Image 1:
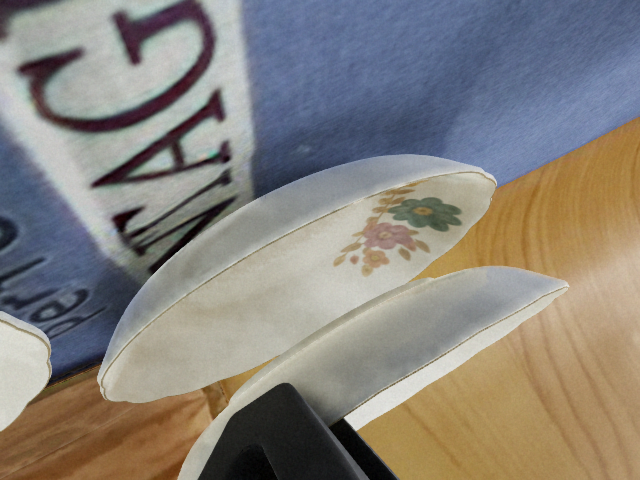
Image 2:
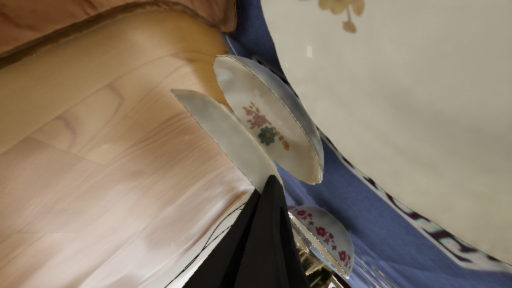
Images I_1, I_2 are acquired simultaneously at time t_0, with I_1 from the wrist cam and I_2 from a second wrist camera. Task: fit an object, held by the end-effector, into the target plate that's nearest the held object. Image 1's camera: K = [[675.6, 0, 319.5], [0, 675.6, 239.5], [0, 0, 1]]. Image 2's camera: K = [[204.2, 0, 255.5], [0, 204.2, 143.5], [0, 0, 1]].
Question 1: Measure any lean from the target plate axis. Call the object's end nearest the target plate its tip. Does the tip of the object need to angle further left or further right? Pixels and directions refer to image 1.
Further right
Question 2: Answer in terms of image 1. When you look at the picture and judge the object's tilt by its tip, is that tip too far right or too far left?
The tip is too far left.
